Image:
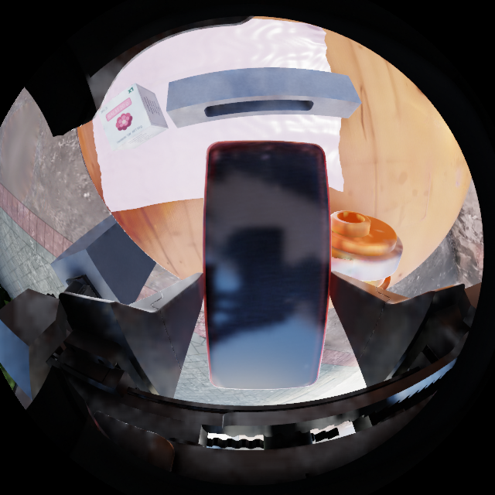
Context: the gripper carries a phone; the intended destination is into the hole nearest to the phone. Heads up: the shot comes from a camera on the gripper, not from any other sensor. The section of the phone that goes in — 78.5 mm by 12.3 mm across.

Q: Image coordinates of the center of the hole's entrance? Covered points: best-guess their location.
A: [260, 105]
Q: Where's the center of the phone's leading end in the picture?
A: [266, 142]
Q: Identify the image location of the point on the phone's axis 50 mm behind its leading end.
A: [268, 214]
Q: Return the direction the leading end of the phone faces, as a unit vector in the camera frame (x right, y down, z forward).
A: [0.00, -1.00, 0.00]
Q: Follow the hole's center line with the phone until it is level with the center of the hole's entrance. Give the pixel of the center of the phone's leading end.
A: [259, 107]
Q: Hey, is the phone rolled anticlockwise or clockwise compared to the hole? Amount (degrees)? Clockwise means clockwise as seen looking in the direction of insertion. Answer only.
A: anticlockwise, 2°
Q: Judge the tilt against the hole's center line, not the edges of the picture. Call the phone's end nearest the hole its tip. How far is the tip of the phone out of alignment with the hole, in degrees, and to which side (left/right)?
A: 7 degrees, right
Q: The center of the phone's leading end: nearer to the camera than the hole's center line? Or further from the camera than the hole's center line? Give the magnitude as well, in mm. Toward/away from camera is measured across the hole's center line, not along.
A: further, 1.7 mm
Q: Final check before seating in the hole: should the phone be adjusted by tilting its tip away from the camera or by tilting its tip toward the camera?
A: It should be adjusted by tilting its tip 4° toward the camera.
